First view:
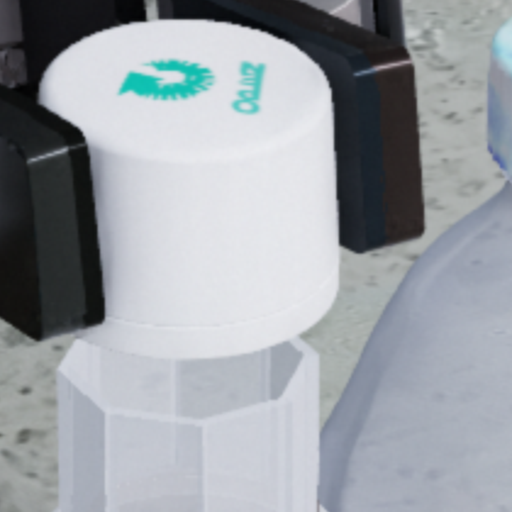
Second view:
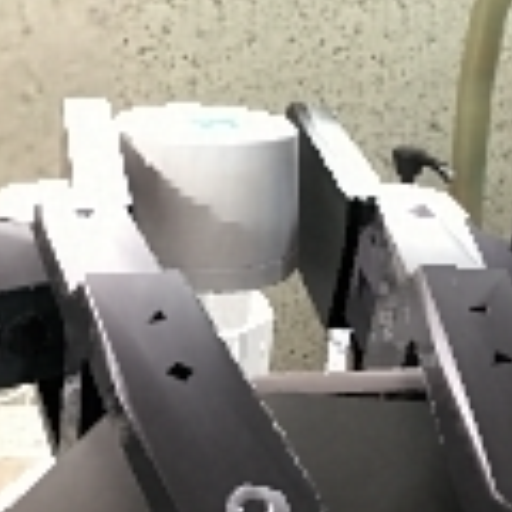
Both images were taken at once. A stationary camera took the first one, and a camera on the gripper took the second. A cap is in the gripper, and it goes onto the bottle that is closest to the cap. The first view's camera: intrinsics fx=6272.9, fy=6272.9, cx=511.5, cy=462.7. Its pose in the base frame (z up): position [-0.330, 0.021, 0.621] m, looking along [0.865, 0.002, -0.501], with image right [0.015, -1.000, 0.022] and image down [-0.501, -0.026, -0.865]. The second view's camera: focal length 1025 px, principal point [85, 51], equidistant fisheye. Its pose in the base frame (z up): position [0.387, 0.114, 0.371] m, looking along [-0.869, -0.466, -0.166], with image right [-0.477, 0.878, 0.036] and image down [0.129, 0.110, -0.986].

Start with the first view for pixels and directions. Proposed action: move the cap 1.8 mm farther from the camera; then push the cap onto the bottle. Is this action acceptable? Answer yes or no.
No. That move goes the wrong way. Tilt the cap's top 2 degrees farther from the camera, pivoting on its lower end. Shift the cap 1.8 mm closer to the camera. Then slide it straight on.
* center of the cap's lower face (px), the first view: [181, 280]
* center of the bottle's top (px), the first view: [187, 361]
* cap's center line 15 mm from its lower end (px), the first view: [184, 153]
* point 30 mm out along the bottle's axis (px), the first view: [186, 103]
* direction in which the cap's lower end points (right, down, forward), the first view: [-0.05, 0.85, 0.53]
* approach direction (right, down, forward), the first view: [-0.02, 0.86, 0.50]
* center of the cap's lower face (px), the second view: [197, 260]
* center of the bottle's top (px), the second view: [193, 304]
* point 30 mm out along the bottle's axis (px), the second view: [205, 130]
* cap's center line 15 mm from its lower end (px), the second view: [202, 171]
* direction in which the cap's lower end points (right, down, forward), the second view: [-0.03, 0.99, 0.12]
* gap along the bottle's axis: 8.7 mm
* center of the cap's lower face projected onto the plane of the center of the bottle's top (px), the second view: [193, 308]
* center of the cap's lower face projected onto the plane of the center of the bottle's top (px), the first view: [181, 353]
